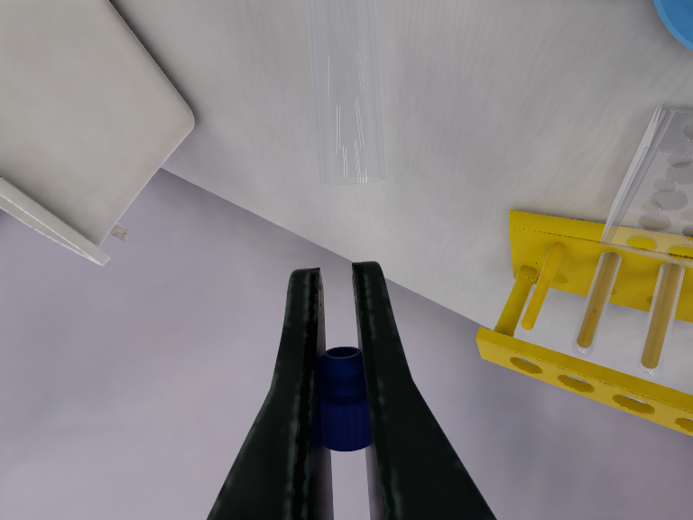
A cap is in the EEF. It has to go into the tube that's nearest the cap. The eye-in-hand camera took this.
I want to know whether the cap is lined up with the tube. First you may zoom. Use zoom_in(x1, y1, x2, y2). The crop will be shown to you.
zoom_in(140, 120, 500, 480)
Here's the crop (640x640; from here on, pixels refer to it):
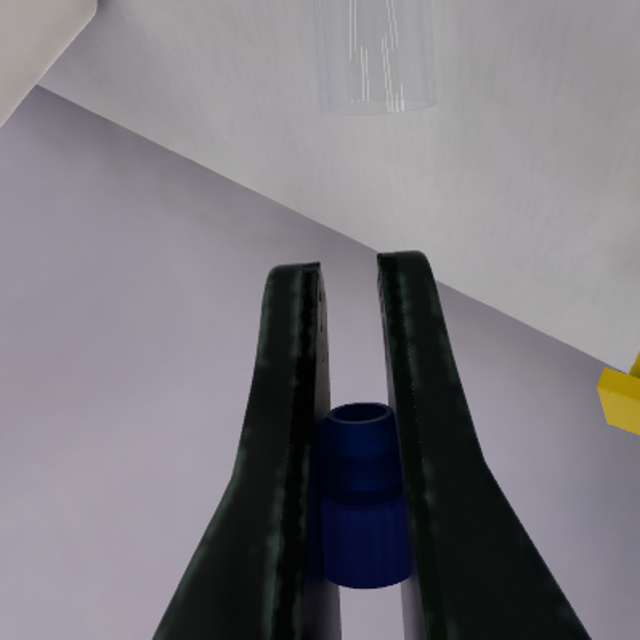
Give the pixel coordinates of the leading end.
[359, 412]
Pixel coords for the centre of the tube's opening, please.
[378, 107]
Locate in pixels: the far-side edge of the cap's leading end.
[360, 399]
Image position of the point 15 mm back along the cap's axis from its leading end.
[369, 537]
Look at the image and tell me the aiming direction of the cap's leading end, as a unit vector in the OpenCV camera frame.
[-0.07, -0.99, -0.09]
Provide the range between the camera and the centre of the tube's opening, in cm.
7.2 cm
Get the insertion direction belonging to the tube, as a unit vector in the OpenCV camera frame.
[-0.07, -0.99, -0.08]
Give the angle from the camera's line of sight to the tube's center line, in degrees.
83°
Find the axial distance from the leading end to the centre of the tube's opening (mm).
33.5 mm
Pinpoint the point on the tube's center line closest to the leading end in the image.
[399, 433]
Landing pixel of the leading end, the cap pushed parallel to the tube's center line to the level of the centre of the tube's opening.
[339, 118]
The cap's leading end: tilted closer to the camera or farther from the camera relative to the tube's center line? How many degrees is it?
closer, 1°
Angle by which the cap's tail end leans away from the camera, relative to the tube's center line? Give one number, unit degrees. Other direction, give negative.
1
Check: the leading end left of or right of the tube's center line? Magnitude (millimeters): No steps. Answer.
left, 4.2 mm
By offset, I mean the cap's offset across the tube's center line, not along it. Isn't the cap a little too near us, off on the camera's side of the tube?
No
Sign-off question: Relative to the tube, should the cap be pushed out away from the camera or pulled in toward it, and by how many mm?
In toward the camera, 8.0 mm
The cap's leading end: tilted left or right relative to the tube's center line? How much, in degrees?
0°
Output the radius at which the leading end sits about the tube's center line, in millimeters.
9.0 mm
